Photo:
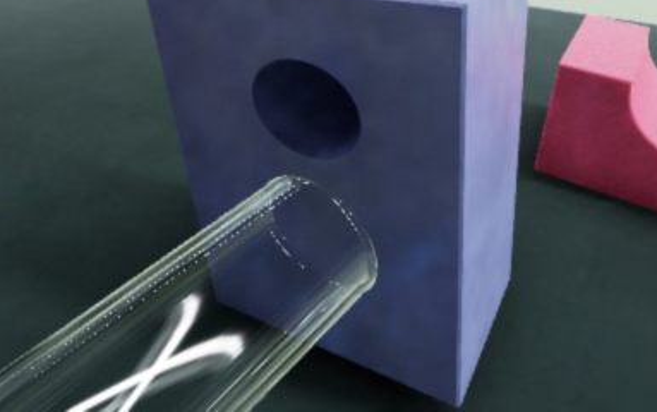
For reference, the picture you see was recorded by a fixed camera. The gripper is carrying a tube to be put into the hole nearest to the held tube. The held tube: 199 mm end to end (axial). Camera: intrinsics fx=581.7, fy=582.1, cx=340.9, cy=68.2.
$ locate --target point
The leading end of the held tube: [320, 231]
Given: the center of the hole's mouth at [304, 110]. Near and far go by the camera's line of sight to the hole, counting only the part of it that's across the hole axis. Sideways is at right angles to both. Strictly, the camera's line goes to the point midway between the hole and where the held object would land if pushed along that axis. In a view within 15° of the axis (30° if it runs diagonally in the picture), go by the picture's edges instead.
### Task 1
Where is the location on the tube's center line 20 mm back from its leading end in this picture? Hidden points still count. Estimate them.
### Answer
[206, 327]

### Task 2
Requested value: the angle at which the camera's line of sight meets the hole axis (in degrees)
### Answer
45°

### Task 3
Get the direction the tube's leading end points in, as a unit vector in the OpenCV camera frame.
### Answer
[0.63, -0.37, 0.68]

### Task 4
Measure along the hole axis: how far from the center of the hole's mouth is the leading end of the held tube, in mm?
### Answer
17.0 mm

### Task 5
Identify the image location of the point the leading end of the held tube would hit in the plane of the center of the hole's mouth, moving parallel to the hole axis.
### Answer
[374, 165]

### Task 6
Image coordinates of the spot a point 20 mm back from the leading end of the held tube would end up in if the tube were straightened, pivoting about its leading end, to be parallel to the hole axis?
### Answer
[228, 342]

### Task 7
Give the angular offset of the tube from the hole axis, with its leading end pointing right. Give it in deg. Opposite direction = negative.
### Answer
+8
